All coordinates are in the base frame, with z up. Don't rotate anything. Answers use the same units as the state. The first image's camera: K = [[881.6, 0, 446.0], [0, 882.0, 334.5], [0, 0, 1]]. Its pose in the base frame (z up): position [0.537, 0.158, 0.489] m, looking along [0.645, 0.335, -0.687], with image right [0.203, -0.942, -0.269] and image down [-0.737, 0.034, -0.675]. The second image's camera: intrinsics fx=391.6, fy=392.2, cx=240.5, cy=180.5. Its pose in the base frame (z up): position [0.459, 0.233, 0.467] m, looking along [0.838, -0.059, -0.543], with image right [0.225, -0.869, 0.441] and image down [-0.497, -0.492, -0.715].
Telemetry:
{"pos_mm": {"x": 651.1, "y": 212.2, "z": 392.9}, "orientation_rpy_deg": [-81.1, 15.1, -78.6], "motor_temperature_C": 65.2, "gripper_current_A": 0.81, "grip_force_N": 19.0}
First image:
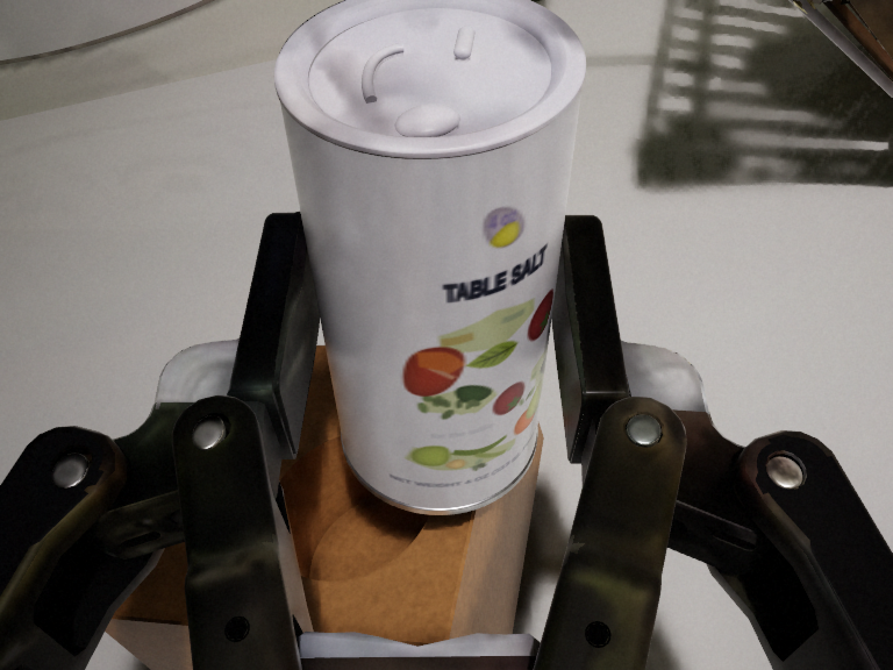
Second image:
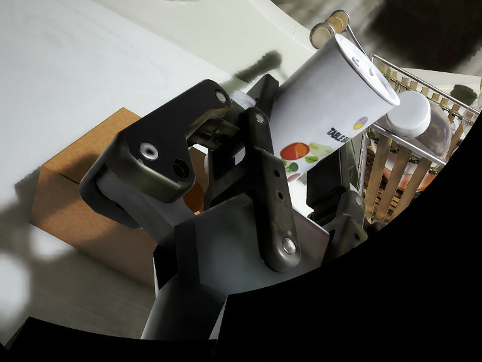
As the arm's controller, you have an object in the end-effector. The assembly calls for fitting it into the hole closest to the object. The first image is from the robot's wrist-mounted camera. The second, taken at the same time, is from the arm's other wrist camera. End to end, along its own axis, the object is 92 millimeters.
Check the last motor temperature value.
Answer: 65.2 C

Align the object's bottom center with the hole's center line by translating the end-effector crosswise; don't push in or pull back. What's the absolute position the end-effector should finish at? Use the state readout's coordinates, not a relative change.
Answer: {"x": 647.6, "y": 241.3, "z": 392.9}

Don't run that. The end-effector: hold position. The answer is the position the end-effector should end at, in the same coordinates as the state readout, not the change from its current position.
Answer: {"x": 651.1, "y": 212.2, "z": 392.9}
